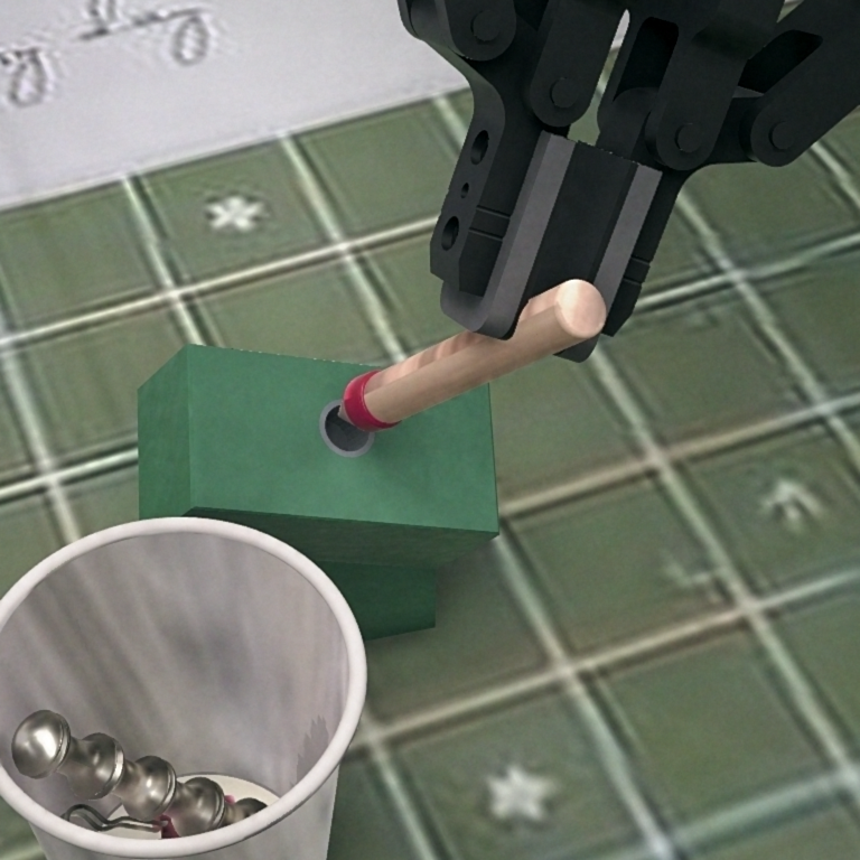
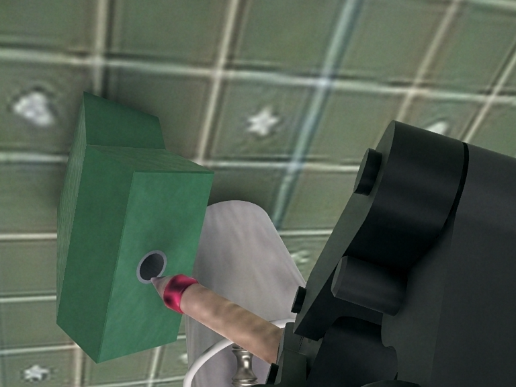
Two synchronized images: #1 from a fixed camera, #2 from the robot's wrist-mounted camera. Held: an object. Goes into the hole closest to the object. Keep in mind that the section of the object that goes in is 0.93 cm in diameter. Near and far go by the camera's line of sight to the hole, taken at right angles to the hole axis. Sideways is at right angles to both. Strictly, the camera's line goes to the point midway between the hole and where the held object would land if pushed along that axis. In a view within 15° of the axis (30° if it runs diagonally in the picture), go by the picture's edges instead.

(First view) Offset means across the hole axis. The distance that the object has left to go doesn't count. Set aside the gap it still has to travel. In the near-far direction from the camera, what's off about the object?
It's too near the camera.
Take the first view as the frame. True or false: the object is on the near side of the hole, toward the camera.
True
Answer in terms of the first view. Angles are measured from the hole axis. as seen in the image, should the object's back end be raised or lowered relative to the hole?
it should be raised.
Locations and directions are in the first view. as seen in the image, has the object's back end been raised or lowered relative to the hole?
it's been lowered.
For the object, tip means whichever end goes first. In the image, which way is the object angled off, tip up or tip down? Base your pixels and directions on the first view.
Tip up
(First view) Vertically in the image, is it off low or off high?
High
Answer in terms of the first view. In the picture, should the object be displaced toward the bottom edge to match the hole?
Yes
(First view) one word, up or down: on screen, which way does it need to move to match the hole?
down
